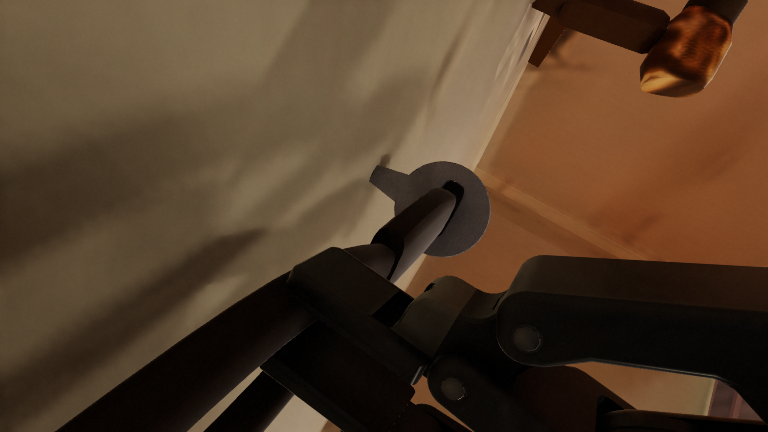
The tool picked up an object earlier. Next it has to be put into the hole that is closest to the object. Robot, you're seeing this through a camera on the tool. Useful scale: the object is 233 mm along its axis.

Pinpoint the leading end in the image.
(437, 212)

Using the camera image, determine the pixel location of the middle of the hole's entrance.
(441, 209)

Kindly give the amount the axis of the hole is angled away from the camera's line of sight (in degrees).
5

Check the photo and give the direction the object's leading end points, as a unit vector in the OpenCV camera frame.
[0.40, -0.30, 0.87]

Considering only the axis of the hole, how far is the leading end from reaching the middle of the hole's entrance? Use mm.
Hard to tell from nearly end-on: about 1 to 30 mm. A side view would settle it.

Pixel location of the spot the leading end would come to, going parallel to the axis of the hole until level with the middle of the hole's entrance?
(439, 211)

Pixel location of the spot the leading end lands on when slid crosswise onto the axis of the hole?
(440, 209)

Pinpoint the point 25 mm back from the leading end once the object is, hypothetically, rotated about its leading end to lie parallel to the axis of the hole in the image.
(433, 213)

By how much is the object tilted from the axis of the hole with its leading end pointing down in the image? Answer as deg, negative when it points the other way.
-15

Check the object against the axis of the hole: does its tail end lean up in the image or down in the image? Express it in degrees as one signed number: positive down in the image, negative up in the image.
15

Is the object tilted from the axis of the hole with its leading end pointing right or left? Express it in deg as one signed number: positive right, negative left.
13

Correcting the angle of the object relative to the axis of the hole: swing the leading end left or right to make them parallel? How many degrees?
13° left
